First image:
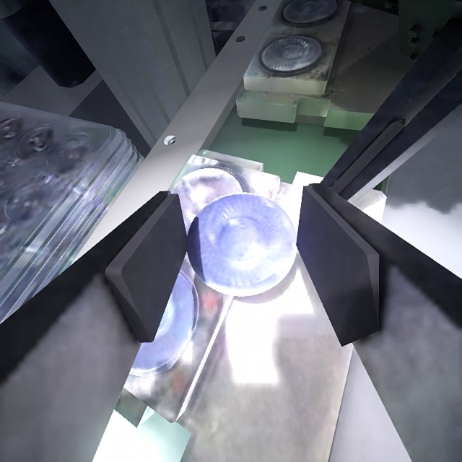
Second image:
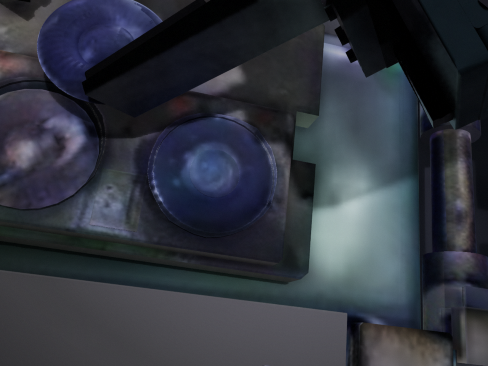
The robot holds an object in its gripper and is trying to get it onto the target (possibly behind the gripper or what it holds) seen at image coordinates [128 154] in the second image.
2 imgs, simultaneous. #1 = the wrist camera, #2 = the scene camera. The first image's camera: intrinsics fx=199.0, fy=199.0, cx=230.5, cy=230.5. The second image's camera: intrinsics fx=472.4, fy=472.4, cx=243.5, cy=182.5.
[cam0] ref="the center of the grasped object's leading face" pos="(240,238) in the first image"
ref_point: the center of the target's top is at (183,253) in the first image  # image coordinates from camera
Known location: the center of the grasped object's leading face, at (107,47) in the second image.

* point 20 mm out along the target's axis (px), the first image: (166,240)
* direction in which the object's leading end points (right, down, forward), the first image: [0.07, 0.40, 0.91]
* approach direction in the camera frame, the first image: [0.16, 0.39, 0.91]
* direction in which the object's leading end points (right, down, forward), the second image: [-0.19, 0.37, 0.91]
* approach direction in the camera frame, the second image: [-0.23, 0.28, 0.93]
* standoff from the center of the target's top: 1.94 cm
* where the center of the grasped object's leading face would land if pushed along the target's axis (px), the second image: (109,75)
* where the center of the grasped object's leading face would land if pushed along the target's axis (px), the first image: (245,252)
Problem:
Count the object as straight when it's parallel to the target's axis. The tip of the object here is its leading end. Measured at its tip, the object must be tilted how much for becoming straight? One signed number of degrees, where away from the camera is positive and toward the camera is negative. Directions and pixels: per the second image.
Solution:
+5.1°
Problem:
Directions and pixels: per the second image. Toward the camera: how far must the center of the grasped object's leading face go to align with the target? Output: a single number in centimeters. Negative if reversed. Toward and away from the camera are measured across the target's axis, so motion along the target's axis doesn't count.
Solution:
3.21
